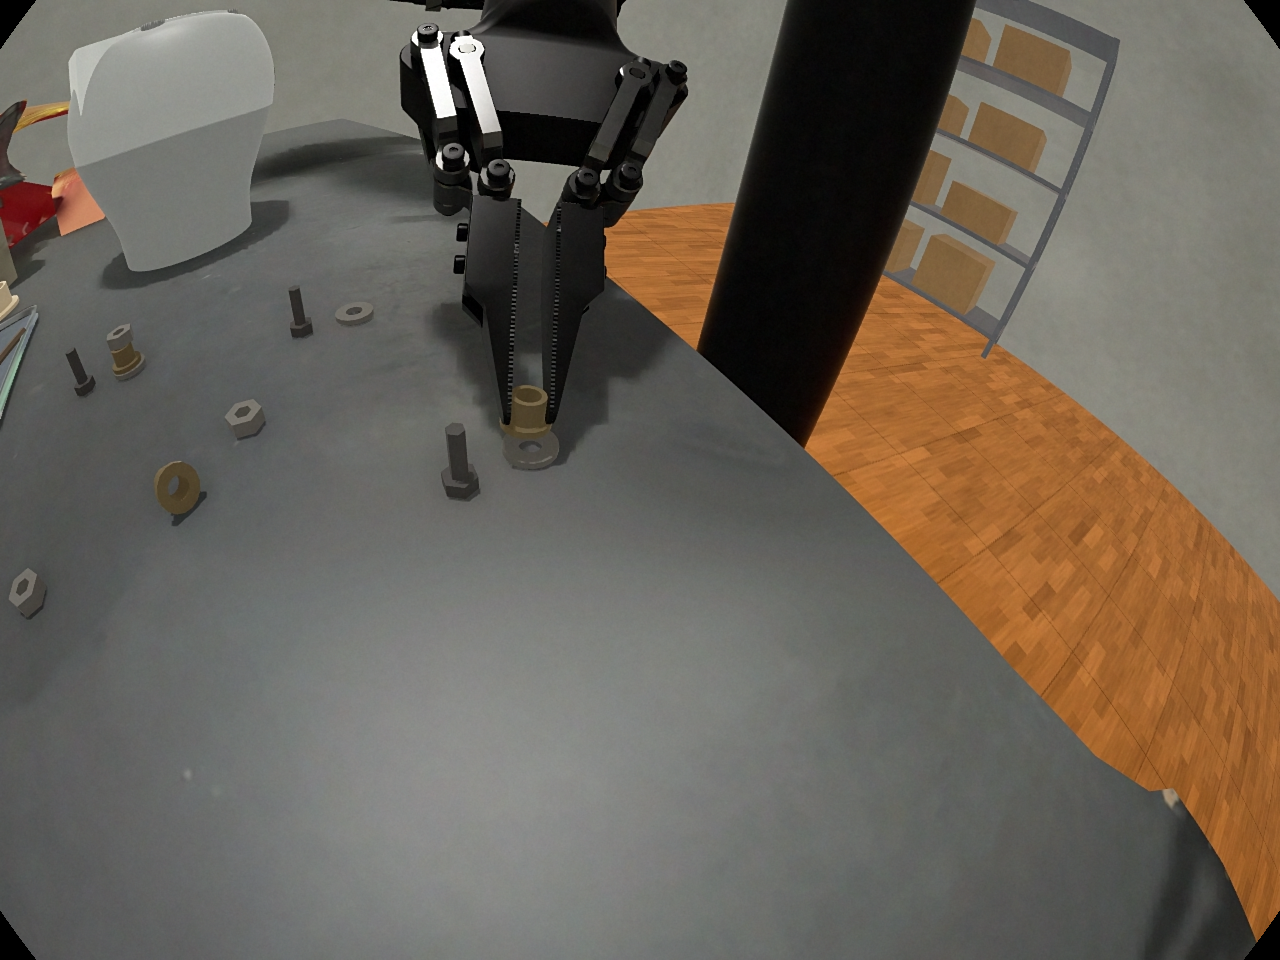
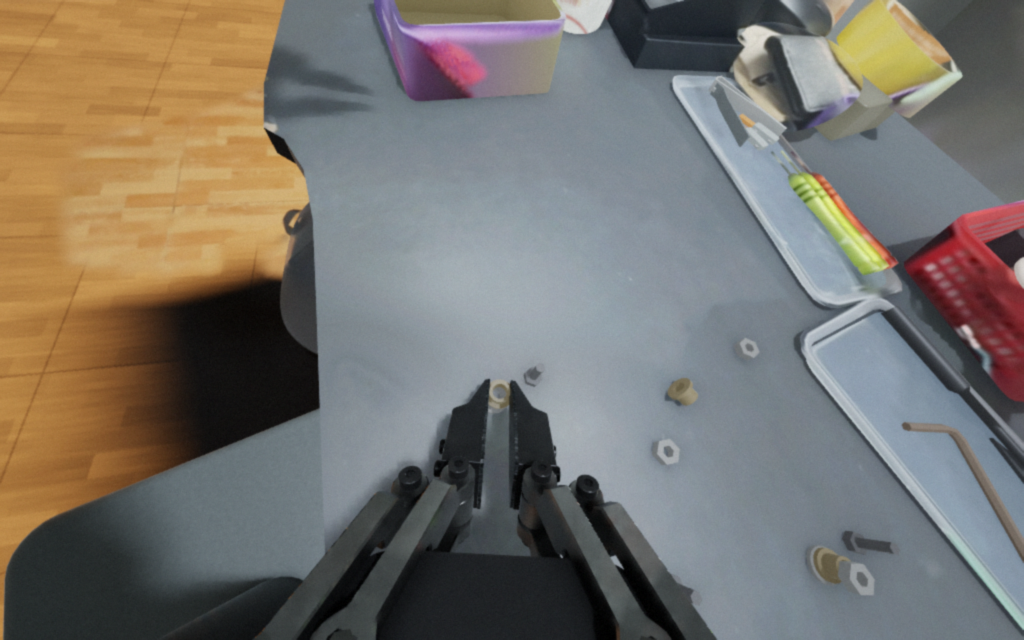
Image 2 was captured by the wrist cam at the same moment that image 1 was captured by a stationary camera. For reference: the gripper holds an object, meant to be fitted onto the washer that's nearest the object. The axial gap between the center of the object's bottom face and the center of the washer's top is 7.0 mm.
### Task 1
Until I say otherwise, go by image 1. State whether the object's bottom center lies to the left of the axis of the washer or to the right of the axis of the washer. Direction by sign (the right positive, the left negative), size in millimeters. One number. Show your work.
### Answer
Bottom at (525, 423), washer at (530, 443)
Gap along the axis ≈ 7.0 mm
Pushed straight on, it lands at (524, 443)
Its miss has a component of 5.6 px to the left
Scale that way ≈ 3.61 px/mm
Offset = 5.6 / 3.61 = 1.6 mm
So: -1.6
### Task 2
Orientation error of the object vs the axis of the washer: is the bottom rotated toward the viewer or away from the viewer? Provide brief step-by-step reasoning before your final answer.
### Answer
Bottom at (525, 423)
10 mm back along its center line: (529, 391)
If it were straight, that would be at (526, 393)
The difference has a component of 1.8 px away from the viewer
At about 2.32 px/mm, that's 1.8 / 2.32 = 0.8 mm
Its top leans asin(0.8 / 10) = 5° that way, so its bottom points toward the viewer
So: Toward
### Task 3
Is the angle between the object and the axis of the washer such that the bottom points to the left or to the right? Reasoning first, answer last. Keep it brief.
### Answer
Bottom at (525, 423)
10 mm back along its center line: (529, 391)
If it were straight, that would be at (526, 393)
The difference has a component of 2.5 px to the right
At about 3.9 px/mm, that's 2.5 / 3.9 = 0.6 mm
Its top leans asin(0.6 / 10) = 3° that way, so its bottom points to the left
So: Left
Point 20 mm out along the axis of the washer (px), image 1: (533, 384)
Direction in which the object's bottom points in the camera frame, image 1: [-0.22, 0.75, 0.62]
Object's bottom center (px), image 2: (499, 394)
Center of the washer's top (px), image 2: (494, 396)
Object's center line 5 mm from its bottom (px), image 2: (499, 392)
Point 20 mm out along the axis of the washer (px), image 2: (499, 387)
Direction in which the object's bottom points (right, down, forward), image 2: [-0.08, 0.36, 0.93]
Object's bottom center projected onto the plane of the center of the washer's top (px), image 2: (497, 397)
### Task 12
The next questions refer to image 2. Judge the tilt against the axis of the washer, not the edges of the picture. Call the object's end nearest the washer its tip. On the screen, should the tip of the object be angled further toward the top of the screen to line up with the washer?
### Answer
No
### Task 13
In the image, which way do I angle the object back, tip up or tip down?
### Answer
Tip down
